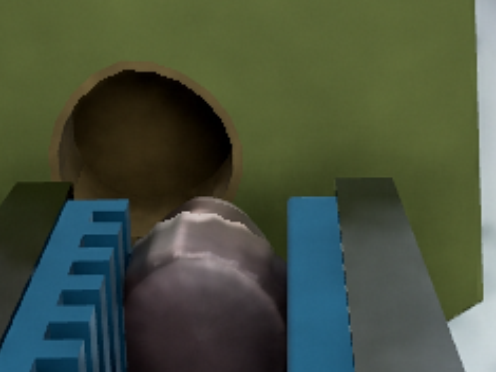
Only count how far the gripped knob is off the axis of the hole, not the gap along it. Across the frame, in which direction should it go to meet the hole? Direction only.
left
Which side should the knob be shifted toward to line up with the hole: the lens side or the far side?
the lens side
